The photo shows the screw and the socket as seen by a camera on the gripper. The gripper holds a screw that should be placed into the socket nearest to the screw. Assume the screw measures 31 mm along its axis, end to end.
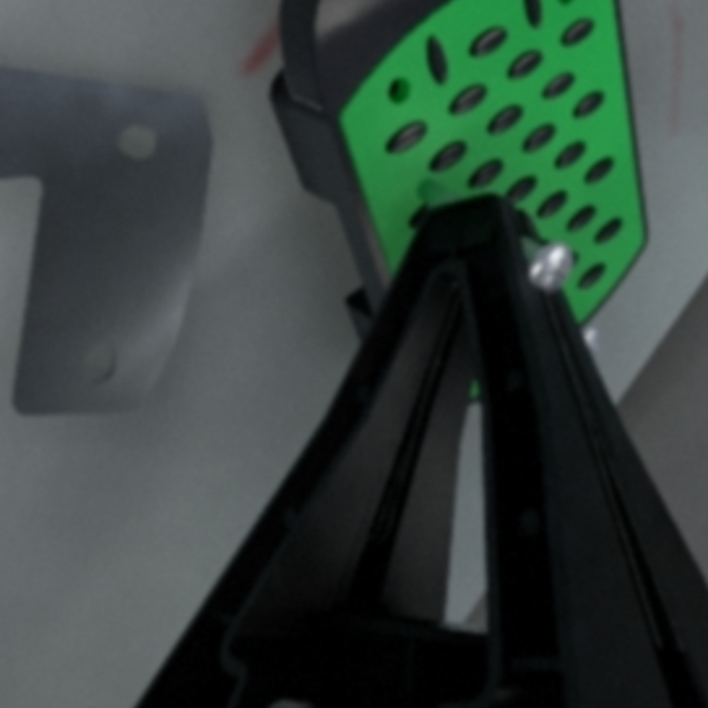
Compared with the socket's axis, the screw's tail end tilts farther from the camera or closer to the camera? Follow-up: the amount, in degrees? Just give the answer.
1 deg closer
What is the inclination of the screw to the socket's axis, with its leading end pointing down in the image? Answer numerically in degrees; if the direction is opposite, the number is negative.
-5
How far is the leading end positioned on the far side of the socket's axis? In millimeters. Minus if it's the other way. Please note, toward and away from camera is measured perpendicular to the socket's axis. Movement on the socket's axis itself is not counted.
9.2
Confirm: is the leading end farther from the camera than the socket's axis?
Yes
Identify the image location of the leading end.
(426, 188)
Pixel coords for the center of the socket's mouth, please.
(399, 91)
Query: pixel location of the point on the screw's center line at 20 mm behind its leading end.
(505, 239)
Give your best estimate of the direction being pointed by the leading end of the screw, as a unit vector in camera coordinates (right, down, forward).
[-0.55, -0.37, 0.74]
